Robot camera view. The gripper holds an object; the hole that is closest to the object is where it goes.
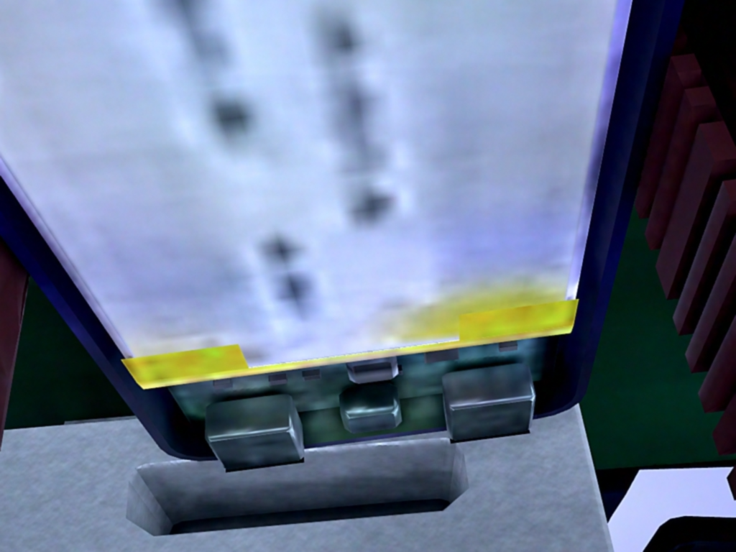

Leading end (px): (373, 419)
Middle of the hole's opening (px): (297, 485)
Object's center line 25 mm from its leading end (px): (357, 342)
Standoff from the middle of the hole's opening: 34 mm
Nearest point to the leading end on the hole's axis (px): (277, 411)
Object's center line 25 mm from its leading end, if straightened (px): (368, 341)
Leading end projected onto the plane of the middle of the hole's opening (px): (378, 493)
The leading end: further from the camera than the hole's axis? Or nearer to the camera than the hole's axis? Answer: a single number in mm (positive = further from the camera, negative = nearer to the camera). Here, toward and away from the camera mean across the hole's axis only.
-5
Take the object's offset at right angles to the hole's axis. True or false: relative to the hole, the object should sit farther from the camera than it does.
True
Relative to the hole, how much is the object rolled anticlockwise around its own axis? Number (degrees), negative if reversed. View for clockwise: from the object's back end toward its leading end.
+1
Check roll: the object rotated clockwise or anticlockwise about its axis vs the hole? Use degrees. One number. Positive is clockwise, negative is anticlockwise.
-1
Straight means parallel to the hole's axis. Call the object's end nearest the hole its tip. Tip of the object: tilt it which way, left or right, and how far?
4° to the left
